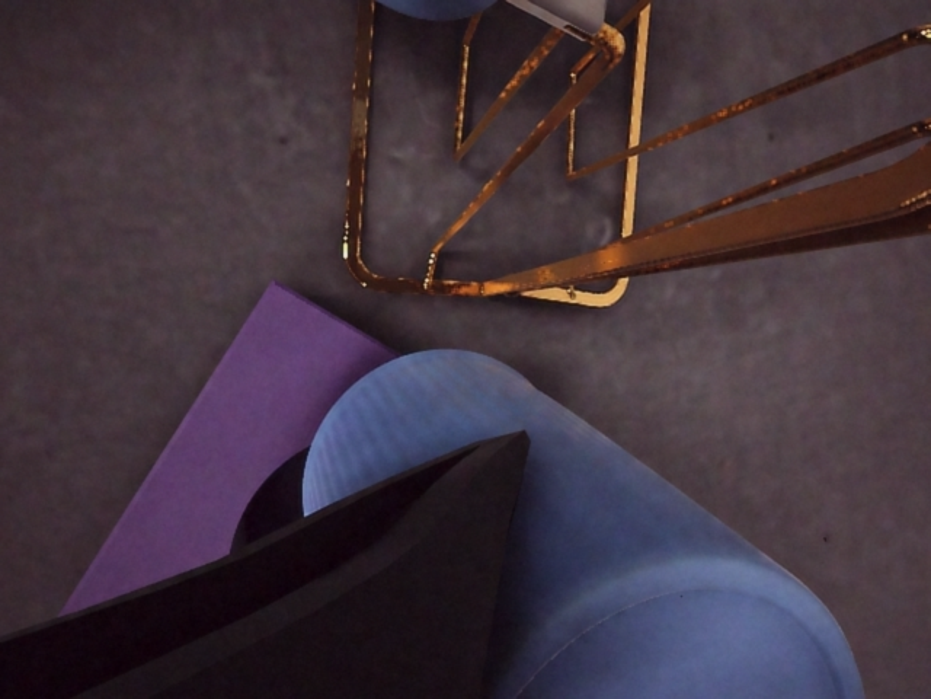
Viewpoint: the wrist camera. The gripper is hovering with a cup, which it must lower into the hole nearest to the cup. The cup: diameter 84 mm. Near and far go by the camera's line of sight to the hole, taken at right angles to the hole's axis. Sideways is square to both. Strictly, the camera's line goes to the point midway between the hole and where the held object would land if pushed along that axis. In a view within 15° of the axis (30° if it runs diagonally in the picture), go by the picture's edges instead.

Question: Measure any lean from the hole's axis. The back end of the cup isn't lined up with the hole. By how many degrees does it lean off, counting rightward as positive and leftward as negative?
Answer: -2.0°
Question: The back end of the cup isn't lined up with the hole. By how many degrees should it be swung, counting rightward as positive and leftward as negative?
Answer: +2.0°
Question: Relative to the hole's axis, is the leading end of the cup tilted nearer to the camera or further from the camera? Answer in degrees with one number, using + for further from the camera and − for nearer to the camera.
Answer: -0.1
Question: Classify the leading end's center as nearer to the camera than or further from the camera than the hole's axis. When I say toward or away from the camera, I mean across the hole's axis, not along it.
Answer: Nearer
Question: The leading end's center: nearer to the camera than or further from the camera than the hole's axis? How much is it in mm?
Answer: Nearer, 16.1 mm
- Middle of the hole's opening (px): (370, 557)
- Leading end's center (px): (442, 481)
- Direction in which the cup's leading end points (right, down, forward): [-0.26, -0.07, 0.96]
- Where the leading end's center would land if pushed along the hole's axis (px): (434, 471)
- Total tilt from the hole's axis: 2.1°
